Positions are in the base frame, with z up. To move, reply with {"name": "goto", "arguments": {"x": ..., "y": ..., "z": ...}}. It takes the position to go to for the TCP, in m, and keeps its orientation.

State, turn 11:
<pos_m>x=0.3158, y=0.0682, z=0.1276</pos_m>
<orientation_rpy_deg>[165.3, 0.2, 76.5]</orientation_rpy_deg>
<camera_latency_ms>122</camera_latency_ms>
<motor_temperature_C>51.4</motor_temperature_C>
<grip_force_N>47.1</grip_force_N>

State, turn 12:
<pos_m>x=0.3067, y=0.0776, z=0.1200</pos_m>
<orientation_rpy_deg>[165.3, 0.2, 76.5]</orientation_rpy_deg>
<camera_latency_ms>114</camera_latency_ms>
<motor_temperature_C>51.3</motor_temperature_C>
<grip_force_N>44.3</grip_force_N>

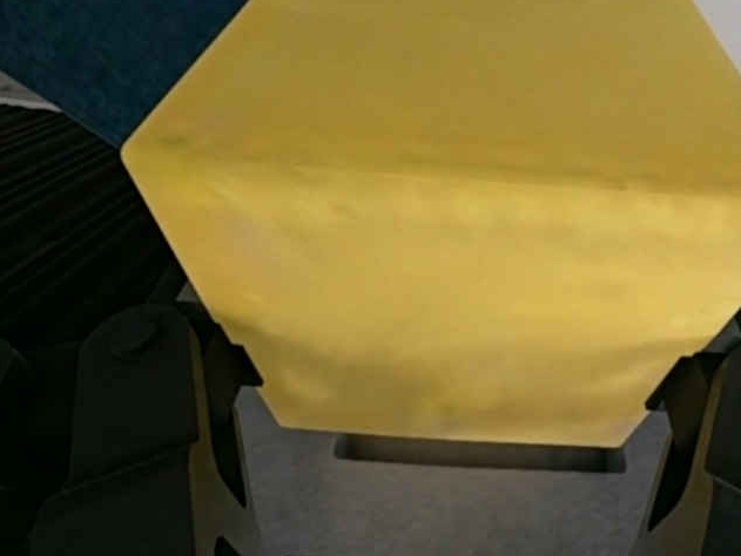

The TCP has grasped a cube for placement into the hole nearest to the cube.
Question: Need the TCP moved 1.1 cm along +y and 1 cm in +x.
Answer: {"name": "goto", "arguments": {"x": 0.3167, "y": 0.0886, "z": 0.1200}}
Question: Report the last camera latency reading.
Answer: 114 ms
